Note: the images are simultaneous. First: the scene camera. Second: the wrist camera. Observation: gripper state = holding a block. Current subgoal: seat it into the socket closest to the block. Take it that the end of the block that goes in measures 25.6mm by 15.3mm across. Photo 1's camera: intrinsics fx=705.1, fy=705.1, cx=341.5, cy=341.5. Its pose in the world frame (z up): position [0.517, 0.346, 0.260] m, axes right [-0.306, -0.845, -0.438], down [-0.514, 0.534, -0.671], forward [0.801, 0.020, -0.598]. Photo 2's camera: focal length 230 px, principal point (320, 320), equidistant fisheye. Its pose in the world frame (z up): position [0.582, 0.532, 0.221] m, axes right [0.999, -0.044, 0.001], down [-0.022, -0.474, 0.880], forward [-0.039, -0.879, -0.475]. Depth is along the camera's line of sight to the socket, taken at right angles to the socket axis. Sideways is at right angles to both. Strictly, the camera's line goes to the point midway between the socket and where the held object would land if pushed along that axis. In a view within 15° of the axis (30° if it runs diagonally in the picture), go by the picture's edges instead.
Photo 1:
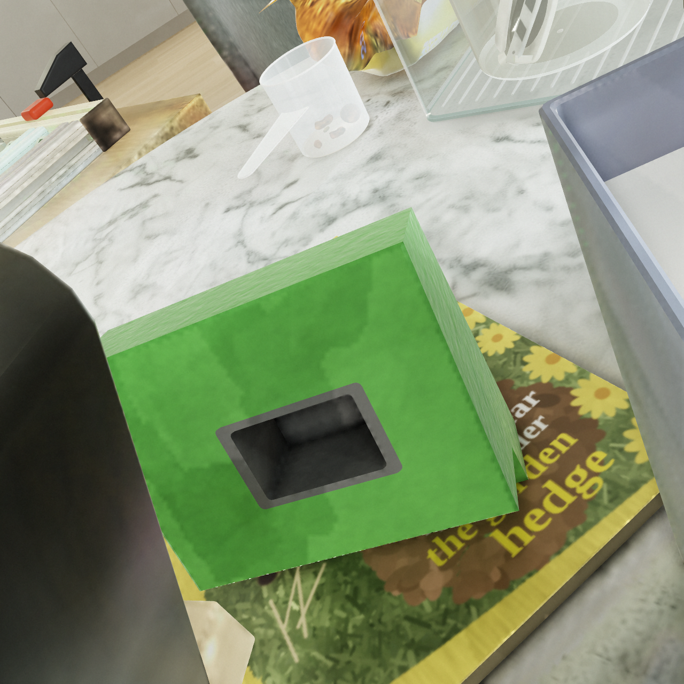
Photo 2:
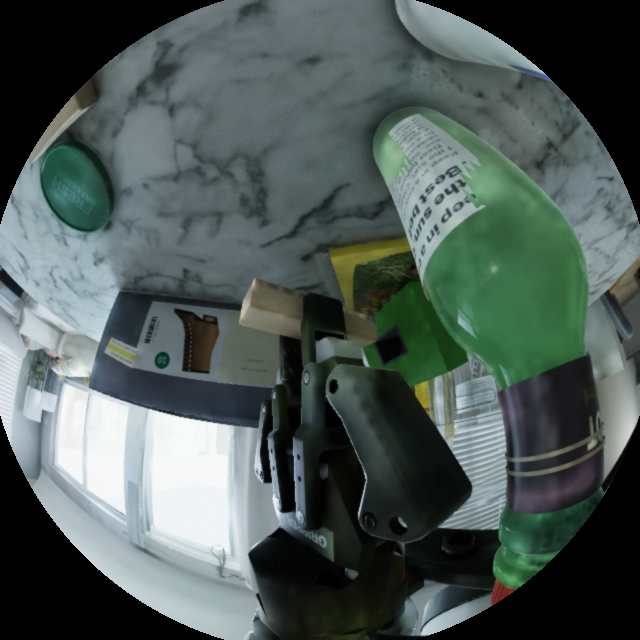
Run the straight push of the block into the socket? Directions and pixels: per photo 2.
No. Tilt the block's rear end 20° down in the image and 8° farther from the camera, pivoting on its leading end. Turn it 6° counterclockwise, as seen from its rear end. Move the block 11.8 mm down in the image and 19.8 mm farther from the camera. Then slide it straight in.

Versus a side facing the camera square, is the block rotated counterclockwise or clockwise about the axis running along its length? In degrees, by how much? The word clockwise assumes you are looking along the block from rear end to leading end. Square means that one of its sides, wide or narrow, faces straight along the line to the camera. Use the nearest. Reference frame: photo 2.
27° counterclockwise
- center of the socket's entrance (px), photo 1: (307, 450)
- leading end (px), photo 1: (181, 616)
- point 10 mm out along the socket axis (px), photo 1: (298, 478)
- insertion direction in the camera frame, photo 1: [0.15, -0.43, 0.89]
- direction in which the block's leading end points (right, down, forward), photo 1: [0.20, -0.72, 0.67]
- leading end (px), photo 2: (364, 335)
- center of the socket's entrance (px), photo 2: (389, 346)
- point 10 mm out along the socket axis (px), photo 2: (379, 349)
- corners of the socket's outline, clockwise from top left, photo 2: (375, 342), (395, 327), (405, 351), (383, 363)
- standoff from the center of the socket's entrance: 34.6 mm
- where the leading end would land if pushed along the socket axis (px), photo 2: (402, 327)
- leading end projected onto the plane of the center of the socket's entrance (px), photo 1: (234, 499)

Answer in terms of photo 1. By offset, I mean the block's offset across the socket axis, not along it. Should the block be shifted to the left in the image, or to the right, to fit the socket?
It should be shifted to the right.

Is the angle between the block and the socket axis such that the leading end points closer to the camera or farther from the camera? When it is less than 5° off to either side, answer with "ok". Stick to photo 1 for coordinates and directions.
closer

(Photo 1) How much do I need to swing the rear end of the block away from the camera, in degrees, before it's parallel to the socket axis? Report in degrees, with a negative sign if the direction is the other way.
-21
